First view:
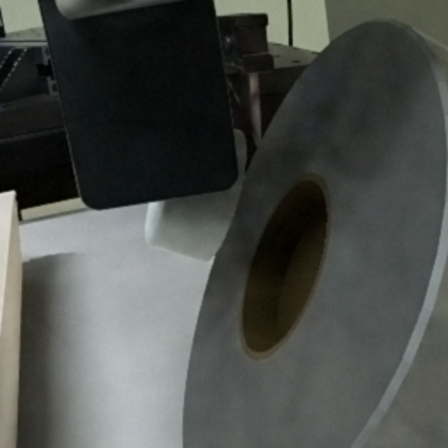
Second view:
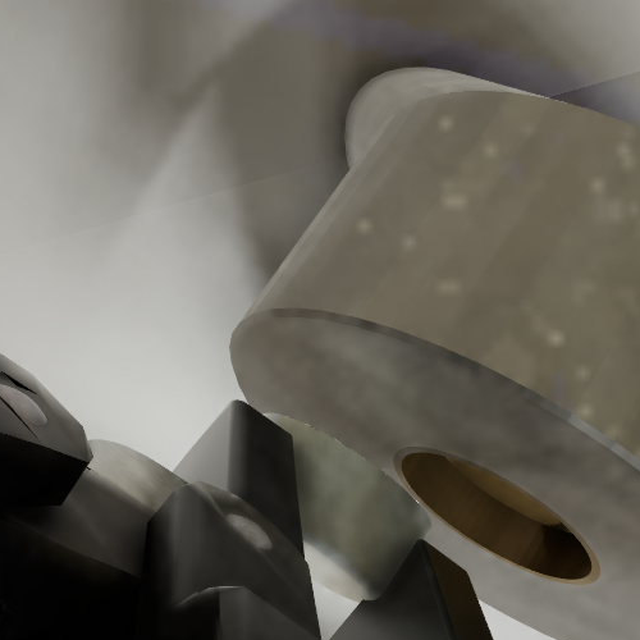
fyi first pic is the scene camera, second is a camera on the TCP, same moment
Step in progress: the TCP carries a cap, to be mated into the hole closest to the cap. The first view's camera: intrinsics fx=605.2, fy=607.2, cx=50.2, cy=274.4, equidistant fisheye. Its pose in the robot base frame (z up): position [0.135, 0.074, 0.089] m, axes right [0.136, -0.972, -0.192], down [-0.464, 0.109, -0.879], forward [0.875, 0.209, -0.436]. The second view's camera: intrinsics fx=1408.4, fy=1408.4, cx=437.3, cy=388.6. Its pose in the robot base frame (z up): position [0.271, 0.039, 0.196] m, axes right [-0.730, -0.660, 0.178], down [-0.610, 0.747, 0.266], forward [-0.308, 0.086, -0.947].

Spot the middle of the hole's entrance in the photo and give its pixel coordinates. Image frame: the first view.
(281, 265)
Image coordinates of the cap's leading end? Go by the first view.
(221, 196)
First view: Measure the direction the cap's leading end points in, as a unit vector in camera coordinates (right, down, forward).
[0.97, 0.25, -0.01]
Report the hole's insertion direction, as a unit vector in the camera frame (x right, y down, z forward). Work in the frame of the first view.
[0.95, 0.30, 0.01]
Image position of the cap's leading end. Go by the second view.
(345, 473)
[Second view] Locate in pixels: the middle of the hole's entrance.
(494, 517)
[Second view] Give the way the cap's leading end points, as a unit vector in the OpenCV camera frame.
[0.53, -0.80, 0.30]
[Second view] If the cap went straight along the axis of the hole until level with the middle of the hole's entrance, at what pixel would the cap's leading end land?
(379, 421)
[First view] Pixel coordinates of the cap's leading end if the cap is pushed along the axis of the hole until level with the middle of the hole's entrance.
(260, 210)
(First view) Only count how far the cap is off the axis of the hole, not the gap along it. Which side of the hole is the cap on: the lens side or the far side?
the far side
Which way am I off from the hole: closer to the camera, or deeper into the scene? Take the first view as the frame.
Deeper into the scene.
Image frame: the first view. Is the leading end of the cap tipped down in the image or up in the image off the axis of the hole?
up
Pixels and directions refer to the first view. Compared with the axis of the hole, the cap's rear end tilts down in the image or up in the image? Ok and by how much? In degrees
down, 3°
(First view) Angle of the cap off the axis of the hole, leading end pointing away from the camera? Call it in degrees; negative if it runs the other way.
-1
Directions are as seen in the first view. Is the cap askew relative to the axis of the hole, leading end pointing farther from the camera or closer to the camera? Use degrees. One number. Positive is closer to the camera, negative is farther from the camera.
1
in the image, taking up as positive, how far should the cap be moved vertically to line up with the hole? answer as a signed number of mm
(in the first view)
-6.6 mm
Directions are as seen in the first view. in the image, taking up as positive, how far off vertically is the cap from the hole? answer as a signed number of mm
+6.6 mm
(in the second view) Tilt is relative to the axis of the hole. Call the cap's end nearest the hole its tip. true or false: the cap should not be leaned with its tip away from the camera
false
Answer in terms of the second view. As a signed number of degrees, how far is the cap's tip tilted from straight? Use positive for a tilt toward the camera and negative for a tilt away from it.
+3°
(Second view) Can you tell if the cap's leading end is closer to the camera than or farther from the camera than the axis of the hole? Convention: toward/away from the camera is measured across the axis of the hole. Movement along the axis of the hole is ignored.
closer
